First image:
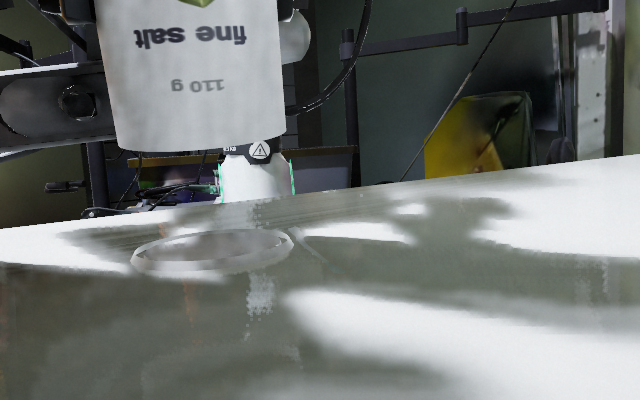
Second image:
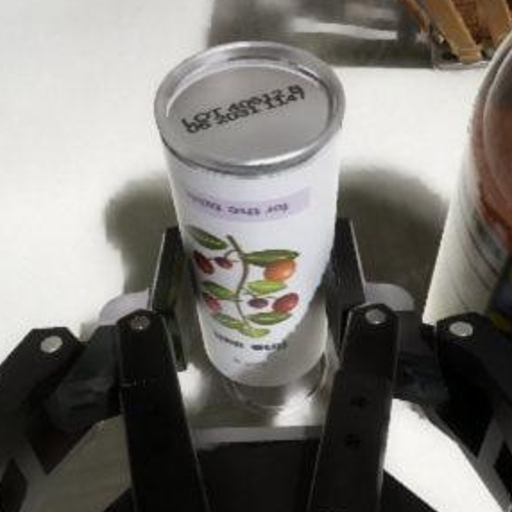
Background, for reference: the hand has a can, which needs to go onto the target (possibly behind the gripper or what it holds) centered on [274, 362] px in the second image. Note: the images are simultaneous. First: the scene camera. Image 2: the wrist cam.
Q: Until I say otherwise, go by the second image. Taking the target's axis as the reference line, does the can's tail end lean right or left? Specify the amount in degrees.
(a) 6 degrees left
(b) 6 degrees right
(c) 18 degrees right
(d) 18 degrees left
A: b
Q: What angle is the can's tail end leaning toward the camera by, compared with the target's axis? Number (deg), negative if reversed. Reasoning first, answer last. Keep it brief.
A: If it were straight, the can would be seen about 25° from end-on
It's seen about 34° from end-on
Its tail end leans 34 - 25 = 9° away from the camera, so its leading end points toward the camera
Answer: -9
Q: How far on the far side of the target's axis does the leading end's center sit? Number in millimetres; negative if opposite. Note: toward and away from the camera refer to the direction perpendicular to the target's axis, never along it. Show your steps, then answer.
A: The second image: leading end at (265, 333), target at (274, 362)
The first image: leading end at (205, 135), target at (214, 243)
Let g be the gap along the axis, d the offset away from the second image's camera, and s the offset to the right in the second image
s ≈ -0.3 mm
In the second image it looks 10.0 mm out along the axis: 0.38 g + 0.93 d = 10.0
In the first image it looks 27.1 mm out along the axis: 0.98 g - 0.17 d - 0.08 s = 27.1
Solving: g = 27.5 mm, d = -0.5 mm
Answer: -0.5
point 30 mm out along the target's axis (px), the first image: (204, 125)
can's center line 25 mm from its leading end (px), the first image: (191, 28)
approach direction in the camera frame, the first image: [0.06, 0.99, 0.12]
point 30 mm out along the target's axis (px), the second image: (264, 328)
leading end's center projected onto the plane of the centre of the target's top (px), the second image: (273, 363)
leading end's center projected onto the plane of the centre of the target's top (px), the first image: (214, 243)
